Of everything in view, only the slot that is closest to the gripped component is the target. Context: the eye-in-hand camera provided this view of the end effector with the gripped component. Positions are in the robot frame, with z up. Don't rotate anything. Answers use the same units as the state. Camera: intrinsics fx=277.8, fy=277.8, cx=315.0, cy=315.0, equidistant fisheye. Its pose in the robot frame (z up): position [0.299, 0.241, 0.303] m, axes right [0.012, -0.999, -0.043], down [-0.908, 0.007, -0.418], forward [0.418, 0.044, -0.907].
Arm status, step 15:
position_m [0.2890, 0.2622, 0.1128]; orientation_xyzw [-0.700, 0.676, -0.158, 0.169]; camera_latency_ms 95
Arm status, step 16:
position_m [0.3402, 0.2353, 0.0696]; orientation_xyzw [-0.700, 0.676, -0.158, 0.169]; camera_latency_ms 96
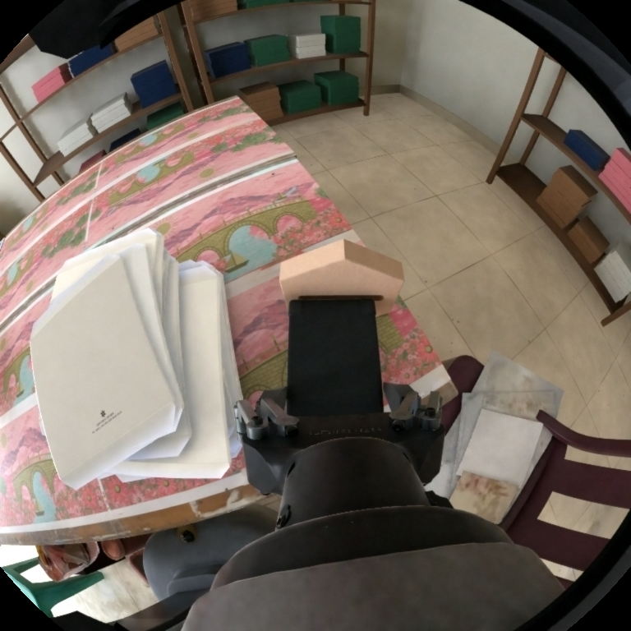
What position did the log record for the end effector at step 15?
[0.2890, 0.2622, 0.1128]

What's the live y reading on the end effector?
0.2353
